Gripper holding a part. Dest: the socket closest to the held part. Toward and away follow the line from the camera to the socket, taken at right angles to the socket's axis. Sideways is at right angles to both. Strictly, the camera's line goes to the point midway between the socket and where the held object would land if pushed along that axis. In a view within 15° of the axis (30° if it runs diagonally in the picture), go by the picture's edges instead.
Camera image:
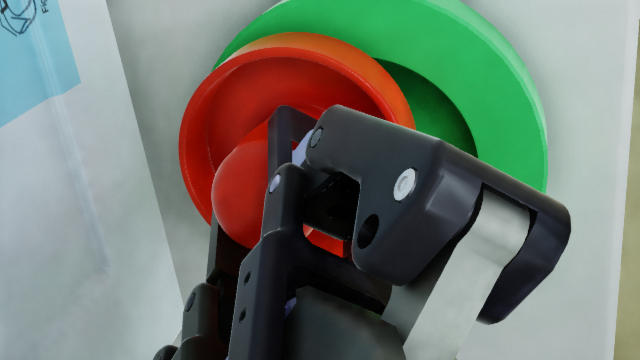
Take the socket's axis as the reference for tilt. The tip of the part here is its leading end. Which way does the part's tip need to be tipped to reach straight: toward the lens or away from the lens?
Toward the lens, by 4°.
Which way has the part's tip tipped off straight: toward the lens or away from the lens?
Away from the lens, by 4°.
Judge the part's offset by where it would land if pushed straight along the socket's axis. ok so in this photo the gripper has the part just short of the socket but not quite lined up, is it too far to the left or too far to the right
too far to the left
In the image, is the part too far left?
Yes
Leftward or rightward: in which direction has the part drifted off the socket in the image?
Leftward
